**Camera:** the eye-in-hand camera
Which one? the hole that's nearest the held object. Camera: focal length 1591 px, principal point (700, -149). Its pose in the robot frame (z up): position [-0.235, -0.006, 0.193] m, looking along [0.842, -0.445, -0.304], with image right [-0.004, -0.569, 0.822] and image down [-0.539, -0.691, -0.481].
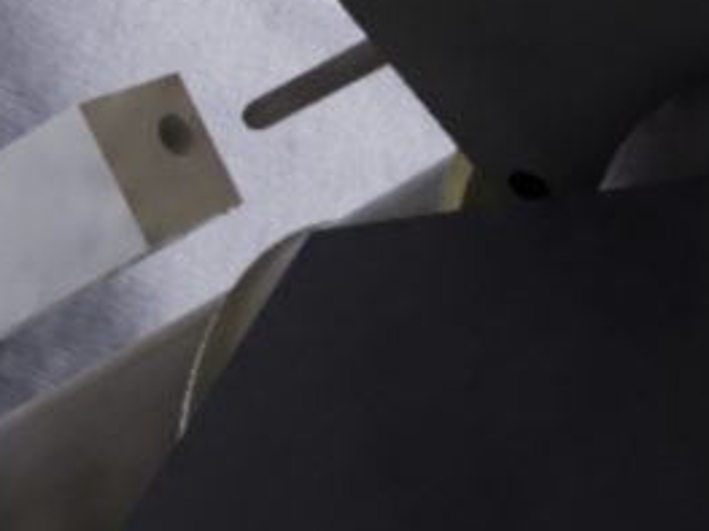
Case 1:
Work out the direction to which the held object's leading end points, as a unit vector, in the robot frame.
[-0.10, 0.09, -0.99]
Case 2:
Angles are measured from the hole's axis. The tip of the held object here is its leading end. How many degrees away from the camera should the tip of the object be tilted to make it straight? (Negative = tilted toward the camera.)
7°
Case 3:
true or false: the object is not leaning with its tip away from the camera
true
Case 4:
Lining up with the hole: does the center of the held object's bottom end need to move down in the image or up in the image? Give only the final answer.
up
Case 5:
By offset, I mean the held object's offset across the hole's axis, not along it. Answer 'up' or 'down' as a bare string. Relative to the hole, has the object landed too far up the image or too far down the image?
down
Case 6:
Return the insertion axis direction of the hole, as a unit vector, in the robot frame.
[0.00, 0.00, -1.00]
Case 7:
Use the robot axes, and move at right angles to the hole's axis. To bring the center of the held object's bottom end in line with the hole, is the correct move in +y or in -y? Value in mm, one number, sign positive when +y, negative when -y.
6
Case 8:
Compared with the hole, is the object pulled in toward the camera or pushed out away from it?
Pushed out
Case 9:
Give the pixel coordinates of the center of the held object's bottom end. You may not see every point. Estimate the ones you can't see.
(249, 120)
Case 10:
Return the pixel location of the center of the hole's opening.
(176, 135)
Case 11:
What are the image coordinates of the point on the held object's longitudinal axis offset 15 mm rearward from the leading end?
(337, 73)
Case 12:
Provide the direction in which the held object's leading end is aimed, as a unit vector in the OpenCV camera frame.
[-0.87, 0.47, 0.18]
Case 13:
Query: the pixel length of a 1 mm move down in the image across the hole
7.2
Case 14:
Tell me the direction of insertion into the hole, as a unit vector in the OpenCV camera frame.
[-0.82, 0.48, 0.30]
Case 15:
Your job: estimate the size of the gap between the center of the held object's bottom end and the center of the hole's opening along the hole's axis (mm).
7 mm
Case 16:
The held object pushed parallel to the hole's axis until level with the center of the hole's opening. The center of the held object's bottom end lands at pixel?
(211, 142)
